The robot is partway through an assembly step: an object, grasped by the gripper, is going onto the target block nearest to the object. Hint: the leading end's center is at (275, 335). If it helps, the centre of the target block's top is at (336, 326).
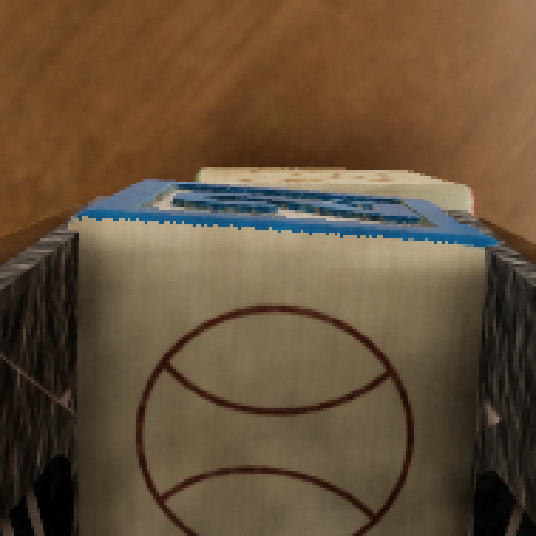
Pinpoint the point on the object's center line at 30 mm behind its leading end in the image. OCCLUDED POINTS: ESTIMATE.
(274, 441)

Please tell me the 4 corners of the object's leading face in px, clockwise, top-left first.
(134, 177), (435, 198), (406, 478), (125, 461)

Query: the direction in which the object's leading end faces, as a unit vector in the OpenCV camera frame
[-0.04, -0.17, 0.98]

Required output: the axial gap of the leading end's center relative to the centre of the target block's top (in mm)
2.8 mm

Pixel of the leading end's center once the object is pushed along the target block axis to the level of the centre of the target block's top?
(272, 329)

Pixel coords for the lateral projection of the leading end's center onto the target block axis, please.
(340, 332)

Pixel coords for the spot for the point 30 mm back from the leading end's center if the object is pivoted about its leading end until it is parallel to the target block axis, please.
(311, 436)

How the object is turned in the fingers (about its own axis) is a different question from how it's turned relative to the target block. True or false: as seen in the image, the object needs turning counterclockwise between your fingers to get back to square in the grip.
True

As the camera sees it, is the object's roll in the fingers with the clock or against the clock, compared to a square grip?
with the clock

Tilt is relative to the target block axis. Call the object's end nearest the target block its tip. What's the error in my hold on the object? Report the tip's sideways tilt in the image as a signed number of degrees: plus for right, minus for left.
5°

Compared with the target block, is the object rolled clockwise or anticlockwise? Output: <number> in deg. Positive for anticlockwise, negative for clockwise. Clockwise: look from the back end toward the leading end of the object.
-3

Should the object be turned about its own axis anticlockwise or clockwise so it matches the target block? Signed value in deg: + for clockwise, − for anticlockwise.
-3

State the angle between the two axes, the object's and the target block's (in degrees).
5 degrees
